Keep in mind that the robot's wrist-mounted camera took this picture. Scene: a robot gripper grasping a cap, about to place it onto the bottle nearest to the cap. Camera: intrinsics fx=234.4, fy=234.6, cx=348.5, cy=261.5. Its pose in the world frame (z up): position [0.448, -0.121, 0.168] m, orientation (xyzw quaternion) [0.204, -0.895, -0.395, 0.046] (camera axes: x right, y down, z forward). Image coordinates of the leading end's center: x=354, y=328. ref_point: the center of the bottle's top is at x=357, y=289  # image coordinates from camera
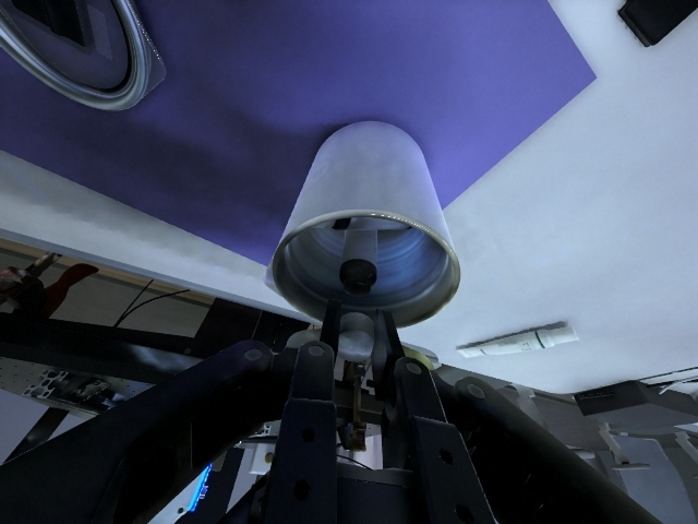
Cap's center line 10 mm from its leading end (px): x=354, y=341
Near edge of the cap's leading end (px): x=355, y=311
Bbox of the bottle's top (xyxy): [343, 281, 370, 297]
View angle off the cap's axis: 41 deg
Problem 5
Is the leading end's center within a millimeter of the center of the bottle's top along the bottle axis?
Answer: No
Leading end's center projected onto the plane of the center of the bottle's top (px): x=357, y=291
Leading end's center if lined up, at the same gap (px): x=354, y=326
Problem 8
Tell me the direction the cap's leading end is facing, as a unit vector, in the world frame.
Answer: [-0.12, 0.34, -0.93]
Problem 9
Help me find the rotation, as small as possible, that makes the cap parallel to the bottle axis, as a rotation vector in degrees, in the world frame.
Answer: [-20, -7, 0]
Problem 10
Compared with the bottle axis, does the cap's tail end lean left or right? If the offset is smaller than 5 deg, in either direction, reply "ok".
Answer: ok
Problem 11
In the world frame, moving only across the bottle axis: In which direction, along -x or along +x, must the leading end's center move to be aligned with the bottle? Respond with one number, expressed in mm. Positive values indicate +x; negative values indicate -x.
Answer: 1
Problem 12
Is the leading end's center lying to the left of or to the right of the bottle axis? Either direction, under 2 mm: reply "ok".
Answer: ok
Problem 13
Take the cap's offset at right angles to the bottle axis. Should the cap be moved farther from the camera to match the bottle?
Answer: No
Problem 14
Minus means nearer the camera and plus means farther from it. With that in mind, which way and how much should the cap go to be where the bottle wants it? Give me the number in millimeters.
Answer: -2 mm
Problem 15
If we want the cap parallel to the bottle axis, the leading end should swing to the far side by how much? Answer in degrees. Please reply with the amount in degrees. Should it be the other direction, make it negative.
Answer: -21
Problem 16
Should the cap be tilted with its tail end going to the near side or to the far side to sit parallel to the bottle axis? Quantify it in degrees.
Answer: Far side, 21 deg
